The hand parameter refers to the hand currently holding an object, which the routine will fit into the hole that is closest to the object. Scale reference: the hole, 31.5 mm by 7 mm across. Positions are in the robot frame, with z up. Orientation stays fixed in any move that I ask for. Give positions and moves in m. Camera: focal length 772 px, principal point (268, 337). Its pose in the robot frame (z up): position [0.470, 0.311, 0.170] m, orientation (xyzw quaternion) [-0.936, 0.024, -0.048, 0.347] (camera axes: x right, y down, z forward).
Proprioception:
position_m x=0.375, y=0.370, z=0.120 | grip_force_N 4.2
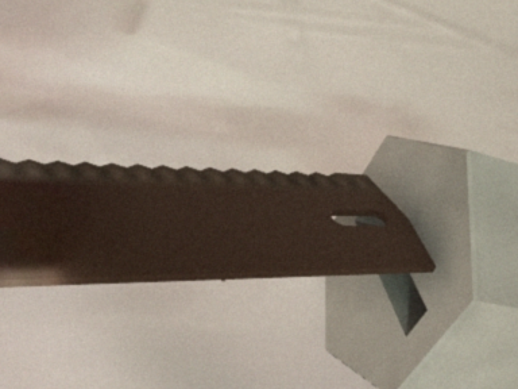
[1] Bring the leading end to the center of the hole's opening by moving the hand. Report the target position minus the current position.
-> x=-0.002, y=-0.001, z=-0.009
